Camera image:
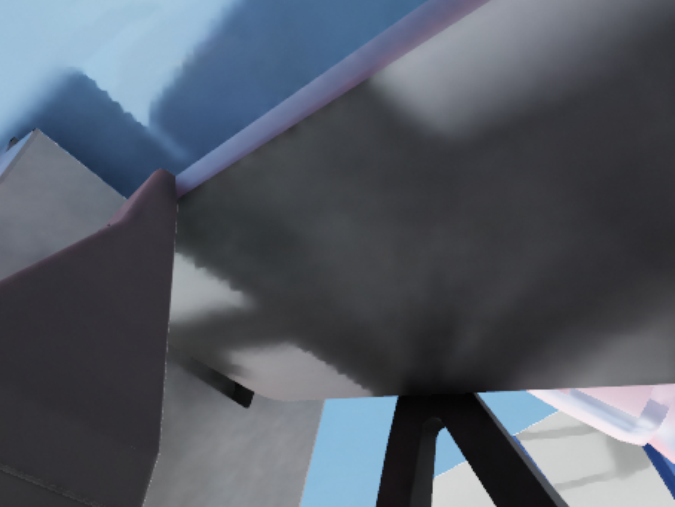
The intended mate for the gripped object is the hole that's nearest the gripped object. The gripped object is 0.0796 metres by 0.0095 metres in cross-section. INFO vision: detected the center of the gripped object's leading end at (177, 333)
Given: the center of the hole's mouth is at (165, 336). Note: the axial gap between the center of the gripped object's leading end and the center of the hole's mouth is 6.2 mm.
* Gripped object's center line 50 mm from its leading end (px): (275, 308)
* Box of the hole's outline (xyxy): [43, 246, 258, 410]
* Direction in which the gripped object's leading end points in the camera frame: [-0.61, 0.22, 0.76]
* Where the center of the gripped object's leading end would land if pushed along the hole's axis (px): (165, 335)
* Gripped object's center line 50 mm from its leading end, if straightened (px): (300, 305)
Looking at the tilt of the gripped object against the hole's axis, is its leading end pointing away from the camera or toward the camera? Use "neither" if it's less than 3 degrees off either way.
Away
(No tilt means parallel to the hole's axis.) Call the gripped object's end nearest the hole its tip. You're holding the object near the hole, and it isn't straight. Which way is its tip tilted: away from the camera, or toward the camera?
away
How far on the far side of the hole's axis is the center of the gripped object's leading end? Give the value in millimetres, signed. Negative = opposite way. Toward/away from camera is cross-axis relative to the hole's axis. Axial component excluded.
0.2
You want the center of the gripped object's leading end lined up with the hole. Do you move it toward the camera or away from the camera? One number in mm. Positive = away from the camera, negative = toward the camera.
-0.2
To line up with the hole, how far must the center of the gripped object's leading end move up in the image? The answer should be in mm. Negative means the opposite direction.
-0.2
